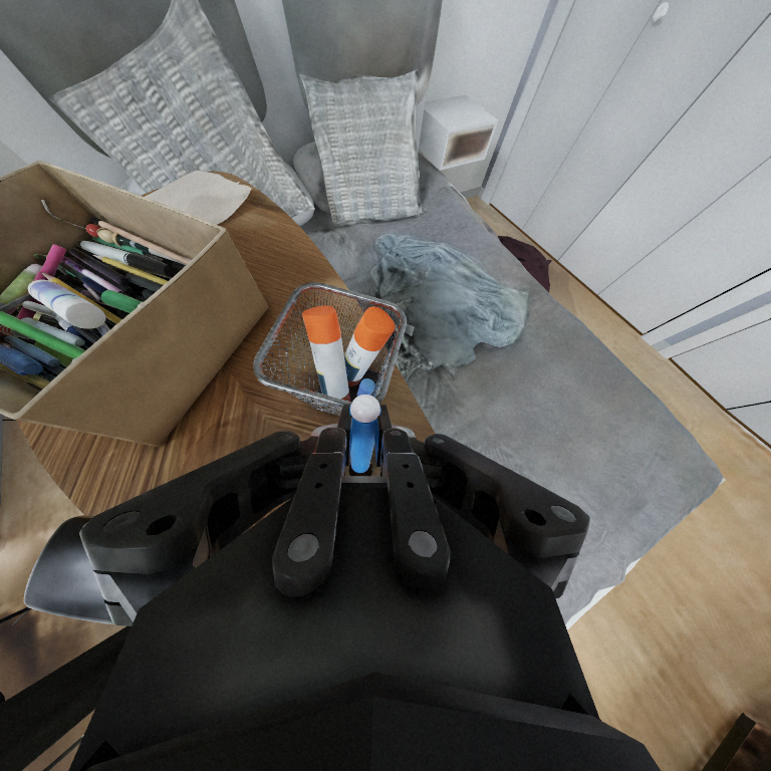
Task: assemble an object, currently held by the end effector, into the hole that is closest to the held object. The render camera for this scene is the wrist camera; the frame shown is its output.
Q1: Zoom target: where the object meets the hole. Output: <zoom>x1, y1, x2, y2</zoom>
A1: <zoom>300, 390, 410, 500</zoom>
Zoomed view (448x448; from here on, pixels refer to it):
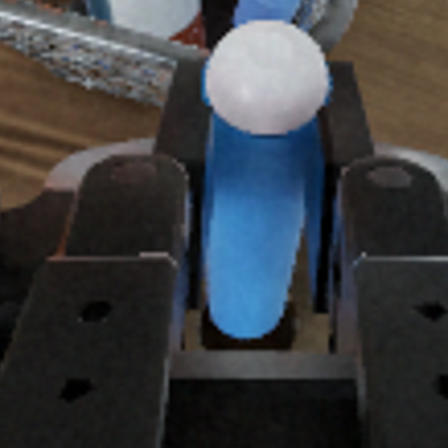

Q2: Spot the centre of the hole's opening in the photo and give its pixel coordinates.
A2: x=246, y=322

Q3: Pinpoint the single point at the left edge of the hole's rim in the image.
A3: x=195, y=322

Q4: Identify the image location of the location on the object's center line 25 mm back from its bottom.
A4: x=250, y=261

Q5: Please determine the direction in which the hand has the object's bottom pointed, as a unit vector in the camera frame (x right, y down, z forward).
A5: [-0.12, 0.60, 0.79]

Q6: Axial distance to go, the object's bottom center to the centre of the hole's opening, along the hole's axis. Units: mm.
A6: Can't tell exactly when looking along the axis: probably 0 to 23 mm. A look from the side would help.

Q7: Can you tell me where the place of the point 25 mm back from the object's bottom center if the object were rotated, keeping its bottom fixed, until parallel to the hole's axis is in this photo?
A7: x=244, y=291

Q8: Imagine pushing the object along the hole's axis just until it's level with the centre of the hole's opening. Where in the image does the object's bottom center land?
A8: x=247, y=300

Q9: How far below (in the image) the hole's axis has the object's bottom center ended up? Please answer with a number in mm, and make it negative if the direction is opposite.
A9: -4.7

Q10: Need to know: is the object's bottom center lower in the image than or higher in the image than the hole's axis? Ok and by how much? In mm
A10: 4.7 mm higher

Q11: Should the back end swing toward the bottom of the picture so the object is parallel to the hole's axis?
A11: Yes

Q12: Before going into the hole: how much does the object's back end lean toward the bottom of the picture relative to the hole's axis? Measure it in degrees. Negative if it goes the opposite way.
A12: -14

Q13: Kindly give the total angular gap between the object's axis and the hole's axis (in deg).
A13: 14
